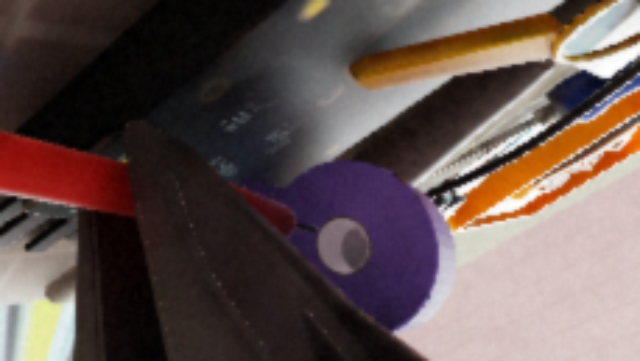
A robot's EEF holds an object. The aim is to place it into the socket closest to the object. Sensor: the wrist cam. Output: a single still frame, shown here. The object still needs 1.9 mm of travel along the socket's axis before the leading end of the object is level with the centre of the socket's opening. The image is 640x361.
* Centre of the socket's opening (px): (343, 245)
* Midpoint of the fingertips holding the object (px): (136, 153)
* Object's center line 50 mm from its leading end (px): (150, 193)
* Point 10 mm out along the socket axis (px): (325, 241)
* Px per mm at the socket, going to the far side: 4.7
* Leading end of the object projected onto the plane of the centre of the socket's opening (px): (320, 231)
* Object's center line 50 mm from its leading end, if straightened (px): (188, 200)
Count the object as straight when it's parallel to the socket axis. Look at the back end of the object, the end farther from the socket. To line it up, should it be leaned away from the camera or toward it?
Toward it
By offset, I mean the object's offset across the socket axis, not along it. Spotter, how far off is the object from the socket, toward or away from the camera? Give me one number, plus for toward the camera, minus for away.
-5.4 mm
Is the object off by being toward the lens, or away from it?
Away from the lens, 5.4 mm.
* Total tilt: 9°
